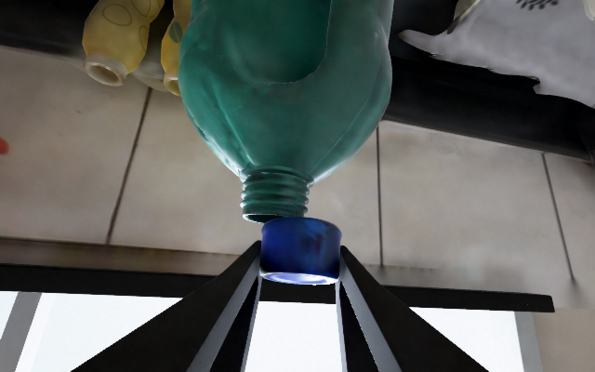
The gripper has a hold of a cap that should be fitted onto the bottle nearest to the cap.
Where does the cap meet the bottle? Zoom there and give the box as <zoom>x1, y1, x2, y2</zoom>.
<zoom>200, 90, 400, 290</zoom>
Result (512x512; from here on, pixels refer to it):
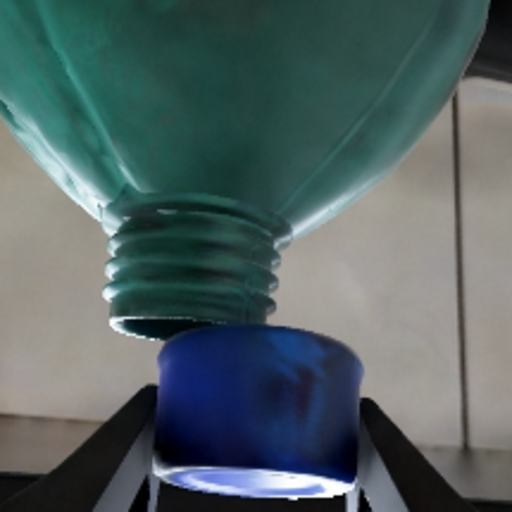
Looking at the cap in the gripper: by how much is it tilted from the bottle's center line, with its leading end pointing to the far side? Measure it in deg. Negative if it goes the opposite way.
+10.2
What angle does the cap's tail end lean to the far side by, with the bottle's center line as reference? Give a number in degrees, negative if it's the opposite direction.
-10.2
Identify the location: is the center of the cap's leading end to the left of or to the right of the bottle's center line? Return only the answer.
Right
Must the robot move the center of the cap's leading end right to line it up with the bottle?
No
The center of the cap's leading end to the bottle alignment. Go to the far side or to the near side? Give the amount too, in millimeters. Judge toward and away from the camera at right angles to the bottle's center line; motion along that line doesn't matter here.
Unclear from this view: probably between 1.0 mm to the near side and 9.0 mm to the far side. A closer look or another angle would help.
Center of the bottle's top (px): [187, 332]
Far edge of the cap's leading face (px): [253, 387]
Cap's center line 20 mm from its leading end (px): [253, 482]
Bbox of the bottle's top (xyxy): [107, 315, 264, 345]
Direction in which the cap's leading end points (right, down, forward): [0.06, -0.88, 0.46]
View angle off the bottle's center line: 80.5 degrees
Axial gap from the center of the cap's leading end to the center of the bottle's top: 3.9 mm
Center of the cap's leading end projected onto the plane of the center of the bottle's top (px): [262, 336]
